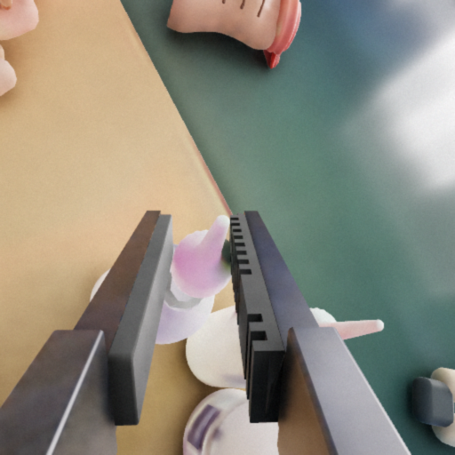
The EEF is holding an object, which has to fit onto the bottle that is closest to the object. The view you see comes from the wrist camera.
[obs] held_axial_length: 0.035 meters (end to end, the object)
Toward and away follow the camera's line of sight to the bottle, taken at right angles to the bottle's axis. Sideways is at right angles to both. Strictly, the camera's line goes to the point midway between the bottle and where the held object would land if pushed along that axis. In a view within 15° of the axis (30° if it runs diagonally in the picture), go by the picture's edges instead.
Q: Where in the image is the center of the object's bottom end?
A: (200, 269)
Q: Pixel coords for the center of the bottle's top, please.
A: (186, 285)
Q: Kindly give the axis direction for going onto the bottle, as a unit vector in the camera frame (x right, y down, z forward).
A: [-0.38, 0.26, 0.89]
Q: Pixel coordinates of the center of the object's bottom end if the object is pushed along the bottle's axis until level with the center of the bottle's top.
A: (193, 272)
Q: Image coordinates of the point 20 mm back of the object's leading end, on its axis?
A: (210, 245)
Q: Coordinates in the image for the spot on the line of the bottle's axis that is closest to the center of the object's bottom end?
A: (192, 282)
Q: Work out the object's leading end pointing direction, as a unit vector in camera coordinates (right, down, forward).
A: [-0.18, 0.38, 0.91]
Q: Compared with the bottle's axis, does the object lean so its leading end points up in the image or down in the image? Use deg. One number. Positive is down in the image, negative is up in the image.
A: +11
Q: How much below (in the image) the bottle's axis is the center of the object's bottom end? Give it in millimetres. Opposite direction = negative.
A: -2.4
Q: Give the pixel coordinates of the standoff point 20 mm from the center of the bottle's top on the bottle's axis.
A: (209, 275)
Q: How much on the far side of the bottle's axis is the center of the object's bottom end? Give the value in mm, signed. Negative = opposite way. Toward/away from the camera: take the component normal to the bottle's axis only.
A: +3.7
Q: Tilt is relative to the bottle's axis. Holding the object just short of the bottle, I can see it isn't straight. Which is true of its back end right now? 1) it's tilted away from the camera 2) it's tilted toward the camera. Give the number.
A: 2
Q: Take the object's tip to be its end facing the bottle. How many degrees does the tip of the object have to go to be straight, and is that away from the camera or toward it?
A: 8°, toward the camera
